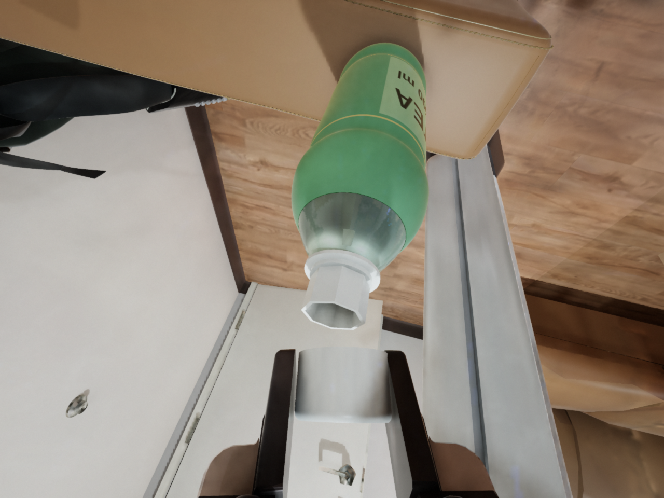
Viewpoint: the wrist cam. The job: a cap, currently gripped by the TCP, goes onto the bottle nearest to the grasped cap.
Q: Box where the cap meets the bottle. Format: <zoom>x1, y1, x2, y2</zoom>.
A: <zoom>250, 270, 440, 460</zoom>
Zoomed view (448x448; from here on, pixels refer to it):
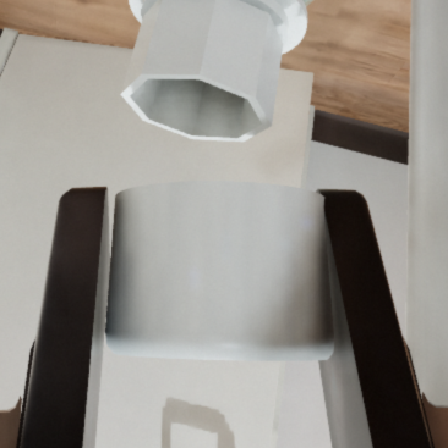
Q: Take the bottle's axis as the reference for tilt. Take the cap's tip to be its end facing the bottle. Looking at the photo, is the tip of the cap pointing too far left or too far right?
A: It's pointing too far left.
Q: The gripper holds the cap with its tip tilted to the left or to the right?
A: The tip is tilted to the left.
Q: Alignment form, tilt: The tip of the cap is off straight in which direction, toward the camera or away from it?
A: The tip is off straight by 8° toward the camera.
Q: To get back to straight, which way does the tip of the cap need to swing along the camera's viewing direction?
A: Away from the camera
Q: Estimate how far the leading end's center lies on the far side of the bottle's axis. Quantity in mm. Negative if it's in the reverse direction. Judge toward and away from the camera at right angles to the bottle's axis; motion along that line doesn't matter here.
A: -4
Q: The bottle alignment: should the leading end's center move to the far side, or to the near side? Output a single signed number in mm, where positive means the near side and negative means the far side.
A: -4
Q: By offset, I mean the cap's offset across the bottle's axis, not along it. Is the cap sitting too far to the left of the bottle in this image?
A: No
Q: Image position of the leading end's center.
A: (220, 201)
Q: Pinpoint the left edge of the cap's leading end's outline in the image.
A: (115, 198)
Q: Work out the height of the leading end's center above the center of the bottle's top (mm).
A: 14 mm
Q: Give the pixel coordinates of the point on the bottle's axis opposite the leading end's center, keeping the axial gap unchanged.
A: (175, 198)
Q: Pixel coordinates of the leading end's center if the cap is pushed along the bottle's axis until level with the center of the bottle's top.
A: (237, 110)
